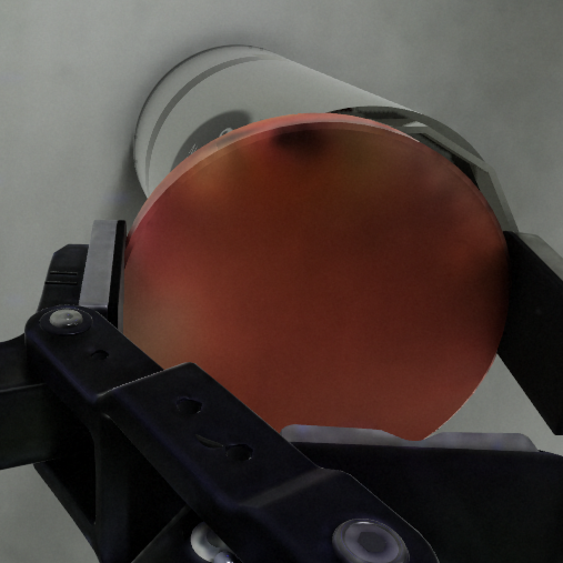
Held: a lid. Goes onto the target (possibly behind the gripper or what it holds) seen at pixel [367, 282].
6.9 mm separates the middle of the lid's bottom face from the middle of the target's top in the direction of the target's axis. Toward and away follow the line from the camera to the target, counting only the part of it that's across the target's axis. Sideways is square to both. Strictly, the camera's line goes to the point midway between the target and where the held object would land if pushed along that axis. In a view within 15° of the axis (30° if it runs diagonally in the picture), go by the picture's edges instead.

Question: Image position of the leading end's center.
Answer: [301, 296]

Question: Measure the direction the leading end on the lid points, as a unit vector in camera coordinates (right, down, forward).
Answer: [-0.01, -0.39, 0.92]

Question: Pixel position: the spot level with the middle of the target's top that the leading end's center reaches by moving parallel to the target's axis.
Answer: [291, 283]

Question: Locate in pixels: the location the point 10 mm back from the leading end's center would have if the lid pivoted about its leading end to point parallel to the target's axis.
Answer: [317, 317]

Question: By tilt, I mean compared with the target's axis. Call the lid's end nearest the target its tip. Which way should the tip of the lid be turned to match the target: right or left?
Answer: Left

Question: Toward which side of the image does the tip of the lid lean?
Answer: Right

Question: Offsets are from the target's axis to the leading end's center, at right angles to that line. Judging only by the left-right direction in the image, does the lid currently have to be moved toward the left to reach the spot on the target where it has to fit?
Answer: No

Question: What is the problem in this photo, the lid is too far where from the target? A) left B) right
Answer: A

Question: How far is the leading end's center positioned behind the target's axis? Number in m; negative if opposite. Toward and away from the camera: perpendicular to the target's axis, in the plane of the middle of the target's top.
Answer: -0.012

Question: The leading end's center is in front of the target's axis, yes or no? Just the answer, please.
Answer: Yes
